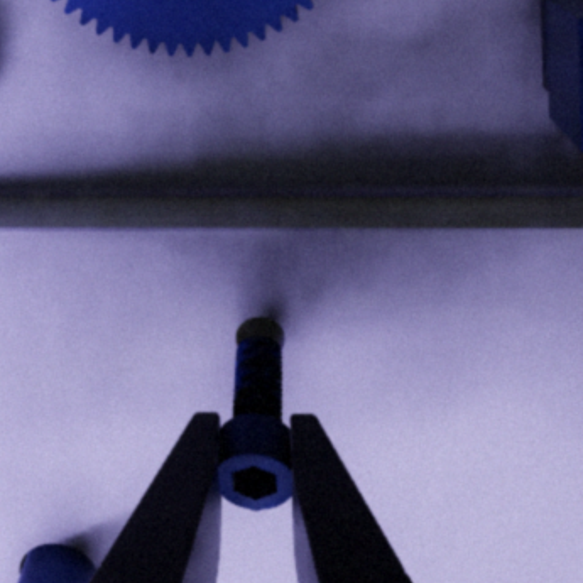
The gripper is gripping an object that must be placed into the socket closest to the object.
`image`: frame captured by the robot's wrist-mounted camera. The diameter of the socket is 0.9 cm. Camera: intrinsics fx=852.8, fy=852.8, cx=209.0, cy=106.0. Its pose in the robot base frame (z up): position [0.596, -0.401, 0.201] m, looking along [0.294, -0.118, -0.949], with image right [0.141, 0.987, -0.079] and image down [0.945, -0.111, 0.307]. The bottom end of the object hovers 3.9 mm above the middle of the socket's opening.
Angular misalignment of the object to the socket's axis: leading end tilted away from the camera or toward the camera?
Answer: toward

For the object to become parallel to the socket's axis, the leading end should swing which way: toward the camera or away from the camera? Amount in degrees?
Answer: 9° away

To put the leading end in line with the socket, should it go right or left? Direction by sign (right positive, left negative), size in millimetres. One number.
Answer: 0.2

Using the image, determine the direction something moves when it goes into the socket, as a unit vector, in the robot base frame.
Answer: [0.00, 0.00, -1.00]

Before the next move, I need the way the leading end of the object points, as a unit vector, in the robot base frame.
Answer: [-0.16, 0.02, -0.99]

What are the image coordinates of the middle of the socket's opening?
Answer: (260, 338)

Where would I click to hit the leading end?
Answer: (258, 350)

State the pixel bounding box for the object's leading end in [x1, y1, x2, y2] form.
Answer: [235, 332, 281, 367]

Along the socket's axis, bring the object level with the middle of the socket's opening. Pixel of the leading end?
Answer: (259, 338)

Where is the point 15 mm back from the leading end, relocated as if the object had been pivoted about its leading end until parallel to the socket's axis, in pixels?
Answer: (256, 402)
